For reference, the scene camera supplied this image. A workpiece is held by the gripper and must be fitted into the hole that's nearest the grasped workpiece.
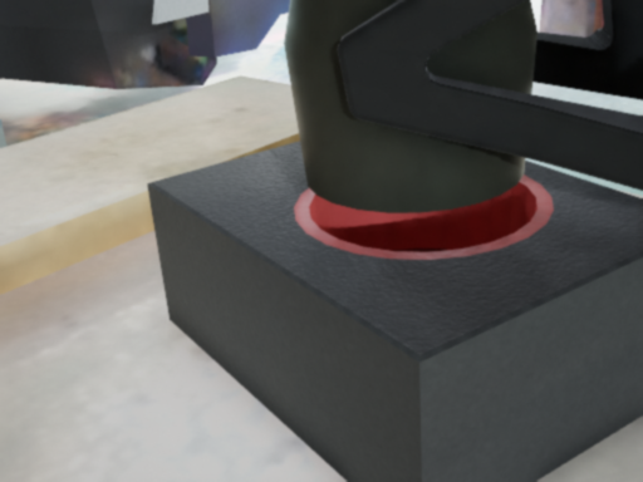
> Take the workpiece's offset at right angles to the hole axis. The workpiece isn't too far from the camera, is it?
No, it isn't.

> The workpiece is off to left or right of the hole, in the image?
Left

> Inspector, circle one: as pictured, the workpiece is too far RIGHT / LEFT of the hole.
Left
